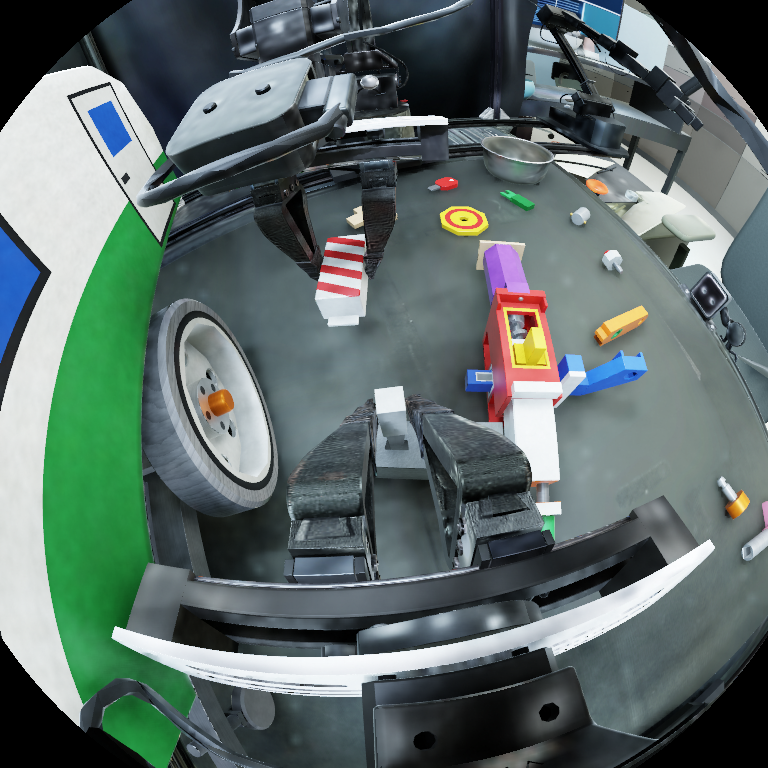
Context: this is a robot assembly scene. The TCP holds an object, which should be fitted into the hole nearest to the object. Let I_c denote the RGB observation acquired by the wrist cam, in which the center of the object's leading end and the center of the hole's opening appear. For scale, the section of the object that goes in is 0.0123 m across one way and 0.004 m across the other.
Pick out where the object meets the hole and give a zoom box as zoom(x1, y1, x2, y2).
zoom(350, 390, 450, 490)
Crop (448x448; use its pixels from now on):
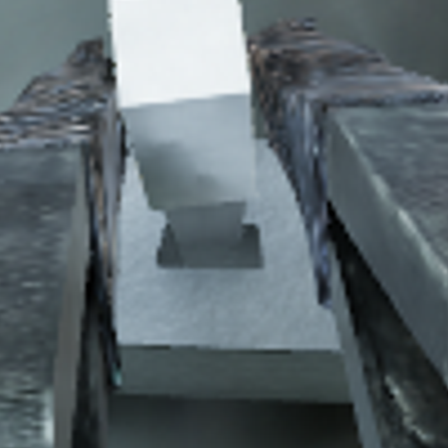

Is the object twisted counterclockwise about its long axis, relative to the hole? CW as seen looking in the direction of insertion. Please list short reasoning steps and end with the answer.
Across its leading end, its midline runs from (178, 236) to (240, 229)
Matched to the hole, that would run from (178, 232) to (240, 234)
So it's rolled about 10° counterclockwise
=> Yes

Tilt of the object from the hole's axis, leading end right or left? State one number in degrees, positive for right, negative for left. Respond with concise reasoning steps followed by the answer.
Leading end at (209, 233)
50 mm back along its center line: (188, 103)
If it were straight, that would be at (177, 107)
The difference has a component of 11.6 px right
At about 9.27 px/mm, that's 11.6 / 9.27 = 1.3 mm
Its top leans asin(1.3 / 50) = 1° that way, so its leading end points left
=> -1

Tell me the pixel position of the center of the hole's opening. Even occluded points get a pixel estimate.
(210, 245)

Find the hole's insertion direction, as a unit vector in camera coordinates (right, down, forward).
[0.11, 0.44, 0.89]

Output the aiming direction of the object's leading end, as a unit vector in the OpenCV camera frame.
[0.08, 0.45, 0.89]

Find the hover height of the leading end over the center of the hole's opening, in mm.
0.1 mm

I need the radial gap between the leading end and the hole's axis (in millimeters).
1.8 mm
